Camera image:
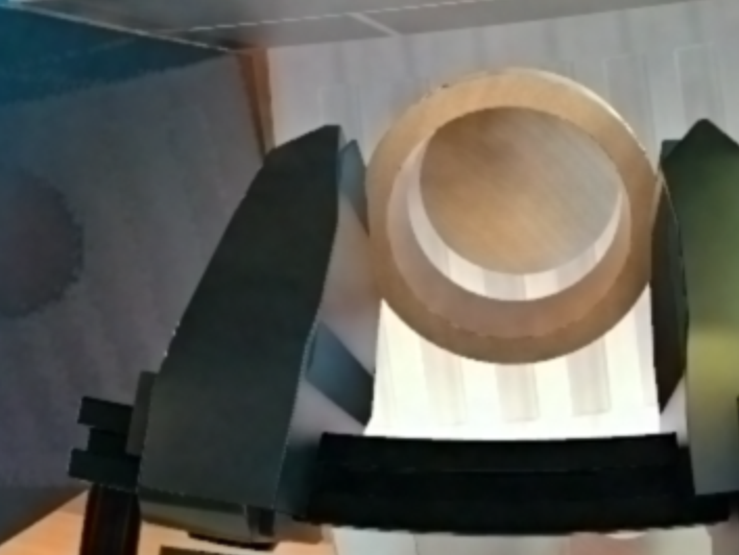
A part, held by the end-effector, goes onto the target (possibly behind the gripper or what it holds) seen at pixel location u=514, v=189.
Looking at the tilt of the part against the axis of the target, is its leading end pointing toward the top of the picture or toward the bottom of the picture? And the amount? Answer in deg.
5.7° up
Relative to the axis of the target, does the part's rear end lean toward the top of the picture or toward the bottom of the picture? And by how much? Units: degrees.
5.7° down
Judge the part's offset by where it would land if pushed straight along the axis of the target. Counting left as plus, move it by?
1.1 mm
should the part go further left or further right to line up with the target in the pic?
further left
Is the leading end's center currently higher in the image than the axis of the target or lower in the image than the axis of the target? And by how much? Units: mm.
1.5 mm higher
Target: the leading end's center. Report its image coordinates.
(513, 201)
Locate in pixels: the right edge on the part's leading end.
(649, 199)
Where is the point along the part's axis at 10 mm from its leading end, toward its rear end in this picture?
(510, 216)
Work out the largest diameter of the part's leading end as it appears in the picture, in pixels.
270
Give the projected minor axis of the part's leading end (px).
257
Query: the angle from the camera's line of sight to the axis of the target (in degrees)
6.6
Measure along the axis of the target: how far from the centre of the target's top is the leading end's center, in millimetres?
Hard to tell when looking along the axis: roughly 25 to 41 mm. A look from the side would settle it.
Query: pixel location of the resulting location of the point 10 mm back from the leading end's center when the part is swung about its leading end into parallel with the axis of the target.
(511, 209)
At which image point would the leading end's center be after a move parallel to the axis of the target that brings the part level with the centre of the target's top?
(520, 181)
